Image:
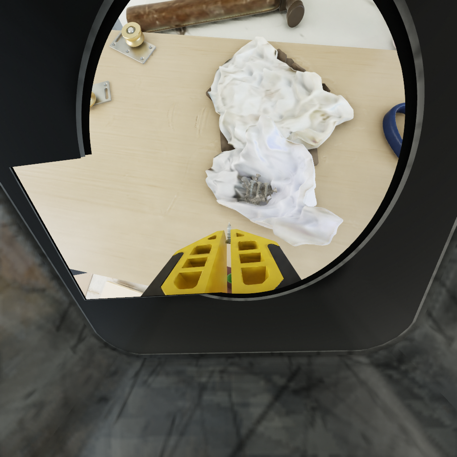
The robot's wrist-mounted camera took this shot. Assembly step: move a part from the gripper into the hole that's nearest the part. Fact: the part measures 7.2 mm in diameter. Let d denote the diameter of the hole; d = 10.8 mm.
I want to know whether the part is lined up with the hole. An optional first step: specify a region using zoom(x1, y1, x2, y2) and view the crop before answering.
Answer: zoom(180, 190, 280, 290)
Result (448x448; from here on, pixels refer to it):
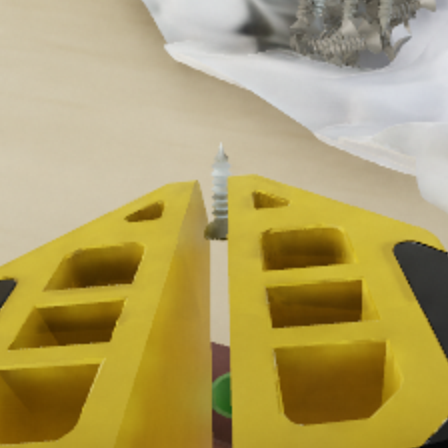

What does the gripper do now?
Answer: Tilt the part's rear end 2.3 degrees left and 11.0 degrees toward the camera, pivoting on its leading end. Shift the part 2 mm right and 5 mm toward the camera. Then slide it straight in.

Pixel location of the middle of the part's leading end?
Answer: (221, 238)

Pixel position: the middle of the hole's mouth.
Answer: (243, 393)

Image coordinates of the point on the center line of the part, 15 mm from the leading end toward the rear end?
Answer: (221, 151)

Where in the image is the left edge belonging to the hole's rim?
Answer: (212, 395)

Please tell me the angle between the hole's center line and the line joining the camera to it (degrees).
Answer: 48.7 degrees

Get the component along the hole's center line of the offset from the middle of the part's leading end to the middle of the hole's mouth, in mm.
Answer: 29 mm
